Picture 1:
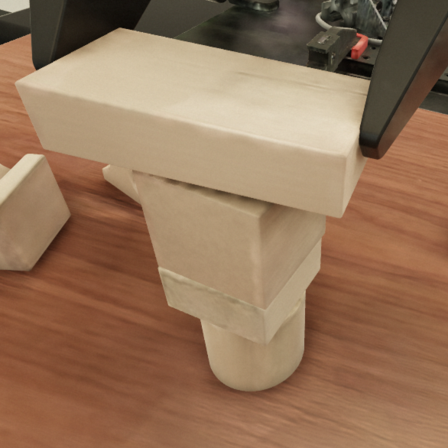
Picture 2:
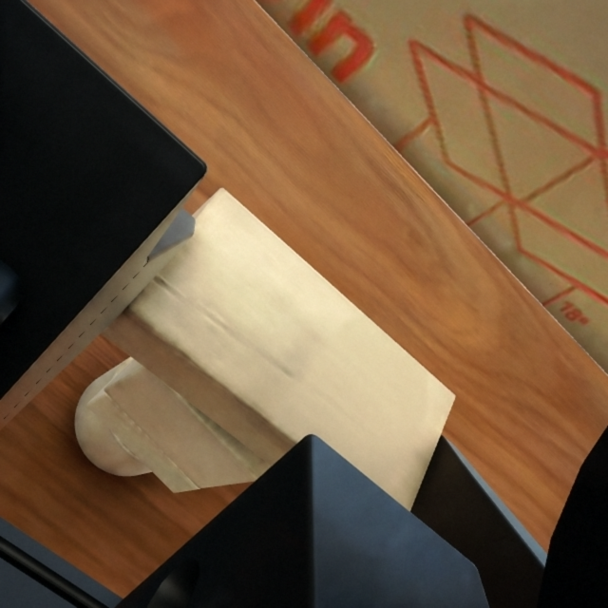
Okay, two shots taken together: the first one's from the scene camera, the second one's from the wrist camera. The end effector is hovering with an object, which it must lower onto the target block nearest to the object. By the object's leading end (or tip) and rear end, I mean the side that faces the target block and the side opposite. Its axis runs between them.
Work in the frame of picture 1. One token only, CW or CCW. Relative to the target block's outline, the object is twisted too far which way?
CCW
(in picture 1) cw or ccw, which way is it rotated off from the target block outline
ccw
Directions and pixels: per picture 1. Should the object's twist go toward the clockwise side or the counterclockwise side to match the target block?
clockwise
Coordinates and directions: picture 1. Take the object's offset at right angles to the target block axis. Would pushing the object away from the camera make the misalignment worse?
Yes
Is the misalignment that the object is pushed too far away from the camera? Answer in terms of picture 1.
Yes
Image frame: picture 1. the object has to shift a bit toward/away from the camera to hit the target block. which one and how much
toward, 1.3 mm
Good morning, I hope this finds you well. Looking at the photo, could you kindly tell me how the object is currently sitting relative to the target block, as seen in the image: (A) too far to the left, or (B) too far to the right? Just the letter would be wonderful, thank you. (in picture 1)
A
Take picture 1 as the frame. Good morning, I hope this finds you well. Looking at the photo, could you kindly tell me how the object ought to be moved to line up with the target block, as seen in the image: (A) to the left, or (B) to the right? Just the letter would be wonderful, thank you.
B
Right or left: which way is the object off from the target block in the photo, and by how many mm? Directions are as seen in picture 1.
Left, 2.7 mm
